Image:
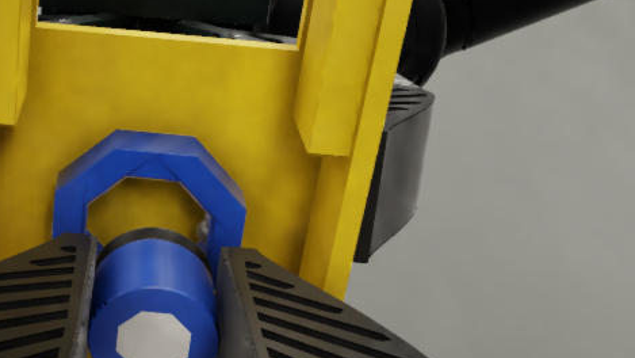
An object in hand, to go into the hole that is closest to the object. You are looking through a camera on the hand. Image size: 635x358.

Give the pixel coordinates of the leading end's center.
(151, 270)
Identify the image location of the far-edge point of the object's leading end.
(152, 316)
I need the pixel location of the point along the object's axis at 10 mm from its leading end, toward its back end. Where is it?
(152, 305)
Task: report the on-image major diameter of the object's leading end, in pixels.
112
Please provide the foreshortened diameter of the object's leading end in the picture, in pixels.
93
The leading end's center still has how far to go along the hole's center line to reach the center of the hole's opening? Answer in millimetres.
4.4 mm
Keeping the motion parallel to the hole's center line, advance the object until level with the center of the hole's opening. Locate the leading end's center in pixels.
(151, 256)
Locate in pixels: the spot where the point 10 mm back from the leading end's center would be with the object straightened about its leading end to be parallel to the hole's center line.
(152, 304)
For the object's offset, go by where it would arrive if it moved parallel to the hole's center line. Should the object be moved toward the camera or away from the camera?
toward the camera
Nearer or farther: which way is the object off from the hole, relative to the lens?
Farther
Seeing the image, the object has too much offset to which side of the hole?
The right
